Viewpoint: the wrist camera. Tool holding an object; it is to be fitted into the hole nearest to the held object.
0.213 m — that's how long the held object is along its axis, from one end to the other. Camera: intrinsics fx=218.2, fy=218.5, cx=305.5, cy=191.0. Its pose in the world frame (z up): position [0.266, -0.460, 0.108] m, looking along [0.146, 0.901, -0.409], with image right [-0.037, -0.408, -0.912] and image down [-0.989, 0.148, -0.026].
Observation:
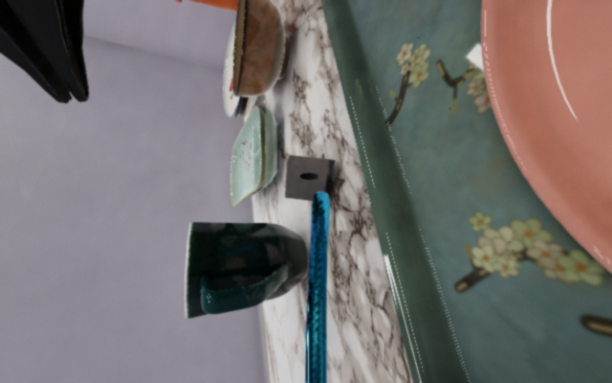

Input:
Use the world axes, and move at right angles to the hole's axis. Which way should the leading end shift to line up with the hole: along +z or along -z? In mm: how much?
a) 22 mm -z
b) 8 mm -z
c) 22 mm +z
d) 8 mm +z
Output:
d
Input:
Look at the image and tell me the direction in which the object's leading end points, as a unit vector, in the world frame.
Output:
[0.75, 0.56, -0.34]
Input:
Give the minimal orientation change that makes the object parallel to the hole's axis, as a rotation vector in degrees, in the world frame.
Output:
[0, 4, 8]
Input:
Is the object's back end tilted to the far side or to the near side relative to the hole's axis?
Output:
Far side
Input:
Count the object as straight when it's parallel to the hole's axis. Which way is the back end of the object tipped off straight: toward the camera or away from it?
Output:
The back end is tipped away from the camera.
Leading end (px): (321, 191)
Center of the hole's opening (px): (309, 176)
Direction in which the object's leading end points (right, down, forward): [0.06, -0.65, 0.76]
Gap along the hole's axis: 24 mm
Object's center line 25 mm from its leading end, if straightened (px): (320, 213)
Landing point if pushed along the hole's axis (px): (321, 175)
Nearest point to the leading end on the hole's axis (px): (307, 192)
